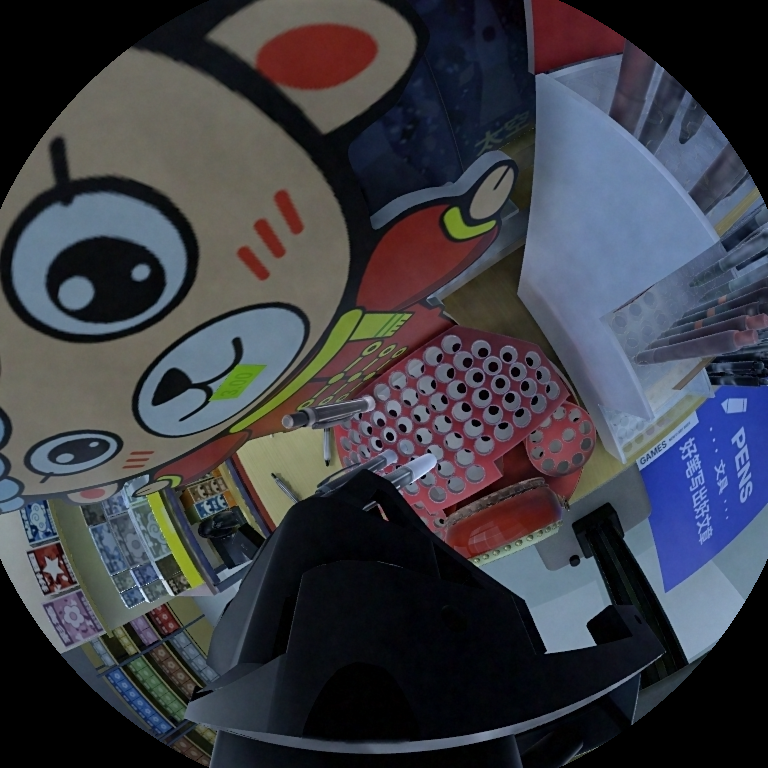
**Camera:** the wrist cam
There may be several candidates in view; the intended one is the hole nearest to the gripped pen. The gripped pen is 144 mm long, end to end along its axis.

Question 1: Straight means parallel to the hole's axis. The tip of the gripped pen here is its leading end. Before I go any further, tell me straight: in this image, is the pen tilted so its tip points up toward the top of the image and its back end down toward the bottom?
No

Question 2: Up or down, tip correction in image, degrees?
Up 6°

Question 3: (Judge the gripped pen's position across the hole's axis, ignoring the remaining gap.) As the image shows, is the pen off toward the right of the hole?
Yes

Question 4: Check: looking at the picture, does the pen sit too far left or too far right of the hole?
Too far right

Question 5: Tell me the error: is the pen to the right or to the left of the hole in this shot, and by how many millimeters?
To the right, 1.2 millimeters

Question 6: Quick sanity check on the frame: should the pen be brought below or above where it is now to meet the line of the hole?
Above

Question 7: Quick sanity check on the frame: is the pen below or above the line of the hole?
Below

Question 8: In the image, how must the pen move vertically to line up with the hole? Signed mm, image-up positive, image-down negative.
+2.2 mm

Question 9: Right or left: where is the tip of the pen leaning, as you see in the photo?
right

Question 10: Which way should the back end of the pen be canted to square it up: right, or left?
It should be canted right.
